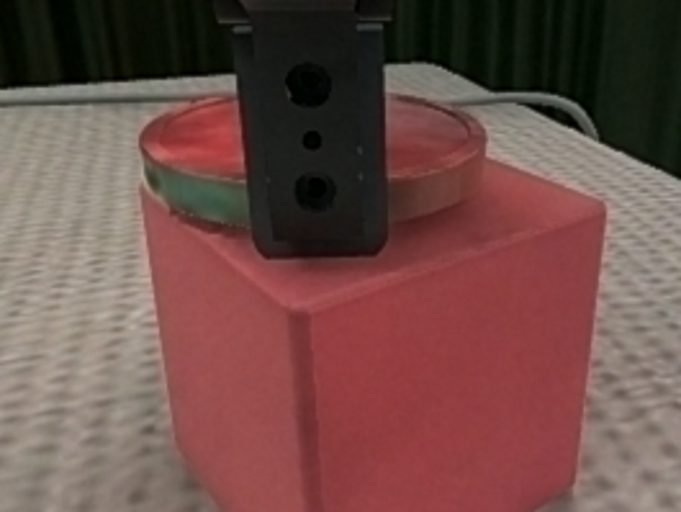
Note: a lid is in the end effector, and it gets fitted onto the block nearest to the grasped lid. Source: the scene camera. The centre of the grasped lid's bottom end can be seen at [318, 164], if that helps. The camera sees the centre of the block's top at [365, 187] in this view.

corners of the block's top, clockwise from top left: [128, 176], [403, 122], [617, 198], [293, 307]
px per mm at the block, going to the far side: 1.7
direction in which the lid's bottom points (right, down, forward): [-0.03, 0.92, 0.39]
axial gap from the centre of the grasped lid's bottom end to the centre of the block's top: 2.3 mm
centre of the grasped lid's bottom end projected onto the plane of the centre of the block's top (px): [319, 174]
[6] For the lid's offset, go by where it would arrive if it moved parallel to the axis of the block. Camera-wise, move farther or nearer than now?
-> Nearer
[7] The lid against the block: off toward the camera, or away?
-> away
